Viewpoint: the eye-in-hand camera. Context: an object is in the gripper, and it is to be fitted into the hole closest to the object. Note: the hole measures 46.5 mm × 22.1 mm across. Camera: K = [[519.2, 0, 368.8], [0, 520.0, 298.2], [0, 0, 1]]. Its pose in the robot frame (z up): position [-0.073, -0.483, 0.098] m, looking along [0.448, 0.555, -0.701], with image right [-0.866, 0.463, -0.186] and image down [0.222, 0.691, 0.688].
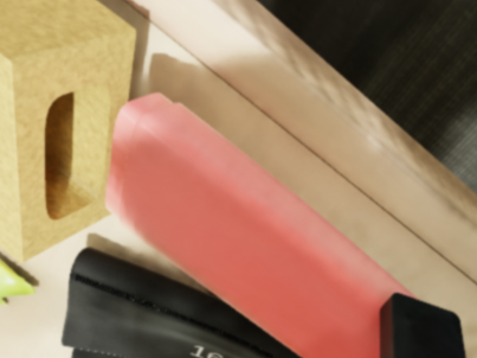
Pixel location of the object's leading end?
[132, 154]
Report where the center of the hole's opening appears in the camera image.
[77, 156]
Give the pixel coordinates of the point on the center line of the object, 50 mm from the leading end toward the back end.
[264, 256]
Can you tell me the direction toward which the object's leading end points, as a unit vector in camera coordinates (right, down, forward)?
[-0.79, -0.61, 0.01]
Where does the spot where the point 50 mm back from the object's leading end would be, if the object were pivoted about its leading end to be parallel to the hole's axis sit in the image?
[265, 255]
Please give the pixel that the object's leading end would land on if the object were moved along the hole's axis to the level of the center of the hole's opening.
[101, 131]
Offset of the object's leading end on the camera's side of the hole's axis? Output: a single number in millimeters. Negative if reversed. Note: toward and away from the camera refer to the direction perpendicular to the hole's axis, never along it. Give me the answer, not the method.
-0.8
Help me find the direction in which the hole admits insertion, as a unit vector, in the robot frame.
[0.57, -0.78, -0.28]
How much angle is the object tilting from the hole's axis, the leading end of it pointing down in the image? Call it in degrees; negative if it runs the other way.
-1
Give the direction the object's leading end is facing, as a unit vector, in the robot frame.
[0.56, -0.78, -0.28]
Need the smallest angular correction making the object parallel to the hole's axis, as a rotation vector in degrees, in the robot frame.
[0, 0, 0]
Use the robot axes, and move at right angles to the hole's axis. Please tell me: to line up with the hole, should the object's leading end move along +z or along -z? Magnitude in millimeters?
+z, 7.9 mm
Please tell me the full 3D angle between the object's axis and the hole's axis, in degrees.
1 deg
